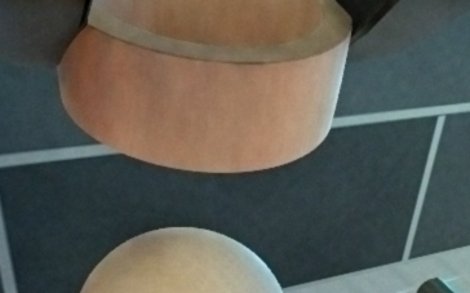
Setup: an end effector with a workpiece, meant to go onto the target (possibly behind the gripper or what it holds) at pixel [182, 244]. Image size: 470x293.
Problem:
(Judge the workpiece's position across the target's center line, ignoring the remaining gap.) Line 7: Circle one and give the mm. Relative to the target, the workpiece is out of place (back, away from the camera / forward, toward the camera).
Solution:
Forward, toward the camera, 1.2 mm
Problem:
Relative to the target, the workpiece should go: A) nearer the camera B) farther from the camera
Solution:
B
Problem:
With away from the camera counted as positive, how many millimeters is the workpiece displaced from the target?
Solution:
-1.2 mm
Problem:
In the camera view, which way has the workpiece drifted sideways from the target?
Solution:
To the right
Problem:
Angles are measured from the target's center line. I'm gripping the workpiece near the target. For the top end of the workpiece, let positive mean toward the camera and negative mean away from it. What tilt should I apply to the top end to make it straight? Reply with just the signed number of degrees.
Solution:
-7
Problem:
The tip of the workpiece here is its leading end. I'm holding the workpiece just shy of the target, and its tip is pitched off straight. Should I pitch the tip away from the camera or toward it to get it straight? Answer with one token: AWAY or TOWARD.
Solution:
TOWARD
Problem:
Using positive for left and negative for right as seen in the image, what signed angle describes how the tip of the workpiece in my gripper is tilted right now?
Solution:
2°
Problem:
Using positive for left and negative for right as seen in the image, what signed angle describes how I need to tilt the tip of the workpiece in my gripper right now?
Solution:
-2°
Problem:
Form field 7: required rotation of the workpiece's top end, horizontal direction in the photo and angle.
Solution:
Left, 2°
